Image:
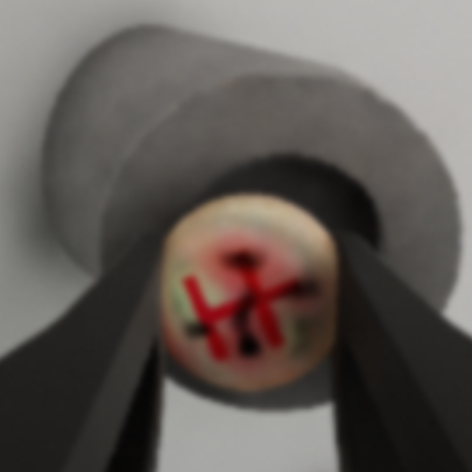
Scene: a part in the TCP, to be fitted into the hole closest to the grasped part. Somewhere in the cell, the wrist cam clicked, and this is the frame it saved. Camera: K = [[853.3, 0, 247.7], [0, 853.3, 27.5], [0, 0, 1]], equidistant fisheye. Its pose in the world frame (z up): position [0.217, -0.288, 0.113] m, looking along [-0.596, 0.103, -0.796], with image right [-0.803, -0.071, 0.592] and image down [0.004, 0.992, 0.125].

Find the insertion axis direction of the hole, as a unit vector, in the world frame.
[-0.57, 0.00, -0.82]

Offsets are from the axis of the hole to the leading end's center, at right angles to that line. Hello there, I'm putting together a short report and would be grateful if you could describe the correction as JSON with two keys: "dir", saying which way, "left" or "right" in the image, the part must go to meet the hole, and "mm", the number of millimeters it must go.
{"dir": "right", "mm": 5.5}

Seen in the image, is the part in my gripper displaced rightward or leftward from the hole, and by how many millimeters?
Leftward, 5.5 mm

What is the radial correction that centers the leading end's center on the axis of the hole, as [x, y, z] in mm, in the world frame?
[-4.1, -2.7, 2.8]

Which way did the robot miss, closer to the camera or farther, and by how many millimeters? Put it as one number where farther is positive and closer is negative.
+1.6 mm

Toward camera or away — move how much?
1.6 mm toward the camera.

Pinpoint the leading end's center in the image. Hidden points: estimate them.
x=248, y=281

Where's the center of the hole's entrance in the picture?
x=282, y=255

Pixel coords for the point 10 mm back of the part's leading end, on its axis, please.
x=249, y=304

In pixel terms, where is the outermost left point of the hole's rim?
x=178, y=270

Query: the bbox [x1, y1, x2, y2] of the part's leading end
[156, 193, 339, 365]

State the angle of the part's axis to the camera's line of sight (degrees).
17 deg

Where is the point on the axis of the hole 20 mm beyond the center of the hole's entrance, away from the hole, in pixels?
x=294, y=313

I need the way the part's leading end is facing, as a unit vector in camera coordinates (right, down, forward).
[-0.01, 0.00, 1.00]

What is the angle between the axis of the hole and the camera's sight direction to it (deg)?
22 deg

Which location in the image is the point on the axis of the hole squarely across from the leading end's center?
x=284, y=266

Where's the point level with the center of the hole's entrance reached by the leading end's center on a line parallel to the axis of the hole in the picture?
x=247, y=271
